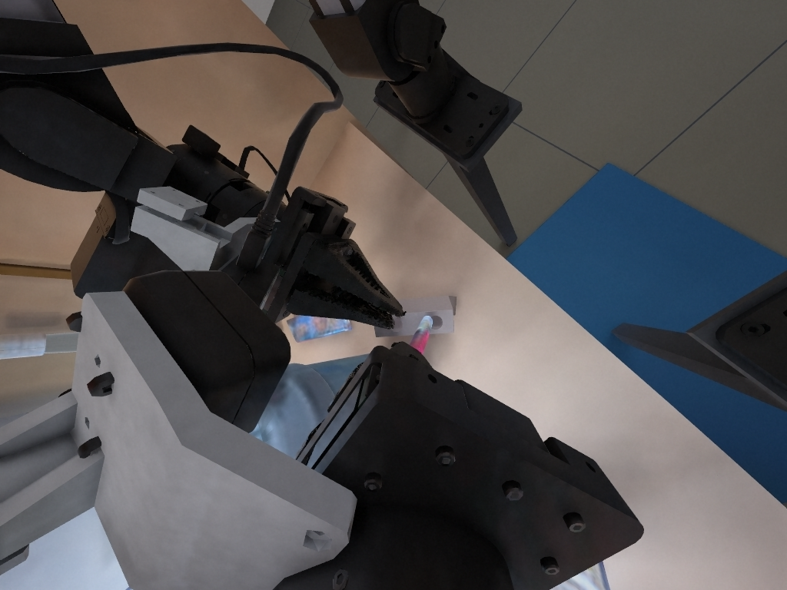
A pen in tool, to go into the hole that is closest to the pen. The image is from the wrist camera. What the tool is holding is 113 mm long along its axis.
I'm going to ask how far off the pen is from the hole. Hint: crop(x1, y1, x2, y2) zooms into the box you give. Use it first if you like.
crop(390, 280, 490, 380)
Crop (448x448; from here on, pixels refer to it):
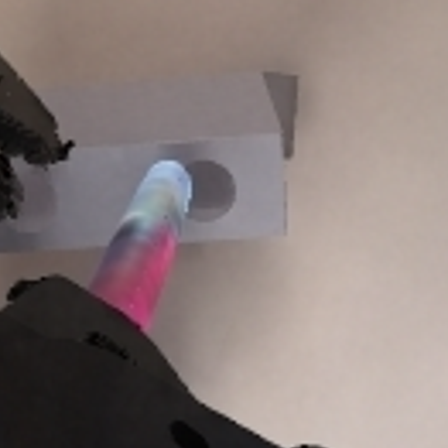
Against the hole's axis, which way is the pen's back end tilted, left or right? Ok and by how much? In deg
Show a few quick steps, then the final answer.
Leading end at [174, 170]
50 mm back along its center line: [140, 254]
If it were straight, that would be at [184, 284]
The difference has a component of 40.8 px left
At about 5.6 px/mm, that's 40.8 / 5.6 = 7.3 mm
Its back end leans asin(7.3 / 50) = 8° that way, so its leading end points right
=> 8° left
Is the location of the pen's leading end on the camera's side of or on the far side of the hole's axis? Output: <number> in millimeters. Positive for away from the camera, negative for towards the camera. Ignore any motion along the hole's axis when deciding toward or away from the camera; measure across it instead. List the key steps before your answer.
Leading end at [174, 170], hole at [203, 191]
Gap along the axis ≈ 0.7 mm
Pushed straight in, it lands at [174, 168]
Its miss has a component of 25.4 px towards the camera
Scale that way ≈ 4.07 px/mm
Offset = 25.4 / 4.07 = 6.2 mm
=> -6.2
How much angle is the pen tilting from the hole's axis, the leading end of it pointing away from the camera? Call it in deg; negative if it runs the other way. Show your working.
Leading end at [174, 170]
50 mm back along its center line: [140, 254]
If it were straight, that would be at [184, 284]
The difference has a component of 31.2 px towards the camera
At about 4.95 px/mm, that's 31.2 / 4.95 = 6.3 mm
Its back end leans asin(6.3 / 50) = 7° that way, so its leading end points away from the camera
=> +7
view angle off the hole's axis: 25°
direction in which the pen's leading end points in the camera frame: [0.26, -0.21, 0.94]
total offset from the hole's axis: 8.6 mm
